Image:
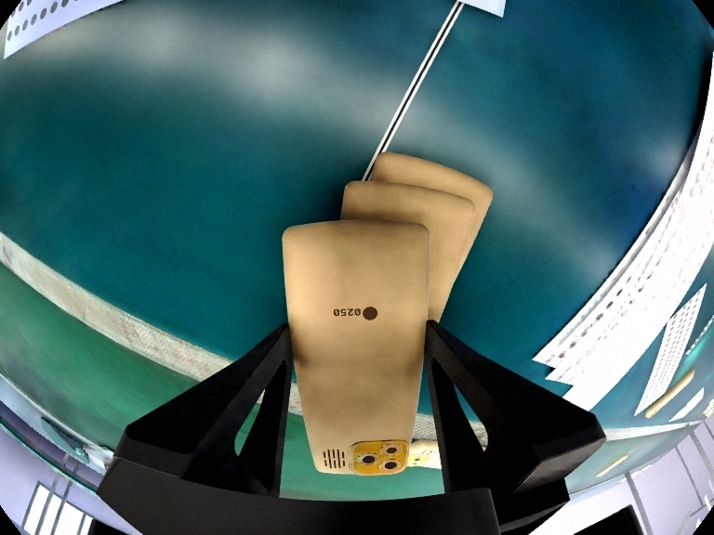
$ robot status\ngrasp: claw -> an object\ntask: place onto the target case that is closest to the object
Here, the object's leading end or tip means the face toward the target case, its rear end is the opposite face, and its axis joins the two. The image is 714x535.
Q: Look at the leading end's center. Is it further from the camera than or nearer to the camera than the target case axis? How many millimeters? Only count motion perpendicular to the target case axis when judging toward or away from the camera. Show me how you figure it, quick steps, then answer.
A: Leading end at [359, 377], target case at [387, 331]
Gap along the axis ≈ 21.2 mm
Pushed straight on, it lands at [358, 343]
Its miss has a component of 9.4 px further from the camera
Scale that way ≈ 1.44 px/mm
Offset = 9.4 / 1.44 = 6.5 mm
Answer: further, 6.5 mm

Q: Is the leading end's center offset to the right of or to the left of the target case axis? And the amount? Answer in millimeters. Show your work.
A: Leading end at [359, 377], target case at [387, 331]
Gap along the axis ≈ 21.2 mm
Pushed straight on, it lands at [358, 343]
Its miss has a component of 29.7 px to the left
Scale that way ≈ 2.06 px/mm
Offset = 29.7 / 2.06 = 14.4 mm
Answer: left, 14.4 mm

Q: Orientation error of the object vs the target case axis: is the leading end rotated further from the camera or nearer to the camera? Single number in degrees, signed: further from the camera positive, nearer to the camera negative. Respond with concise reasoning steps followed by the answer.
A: Leading end at [359, 377]
10 mm back along its center line: [359, 391]
If it were straight, that would be at [359, 395]
The difference has a component of 3.6 px nearer to the camera
At about 1.32 px/mm, that's 3.6 / 1.32 = 2.7 mm
Its rear end leans asin(2.7 / 10) = 16° that way, so its leading end points further from the camera
Answer: 16

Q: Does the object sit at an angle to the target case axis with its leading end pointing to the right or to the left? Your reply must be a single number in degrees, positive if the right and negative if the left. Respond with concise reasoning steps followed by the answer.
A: Leading end at [359, 377]
10 mm back along its center line: [359, 391]
If it were straight, that would be at [359, 395]
The difference has a component of 0.6 px to the right
At about 2.4 px/mm, that's 0.6 / 2.4 = 0.2 mm
Its rear end leans asin(0.2 / 10) = 1° that way, so its leading end points to the left
Answer: -1

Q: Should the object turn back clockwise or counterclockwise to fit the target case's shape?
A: clockwise

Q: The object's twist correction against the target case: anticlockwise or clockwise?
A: The twist correction is clockwise.
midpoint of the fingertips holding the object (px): [358, 334]
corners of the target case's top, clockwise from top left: [351, 194], [473, 211], [405, 404], [330, 401]
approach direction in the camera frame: [-0.02, -0.52, 0.85]
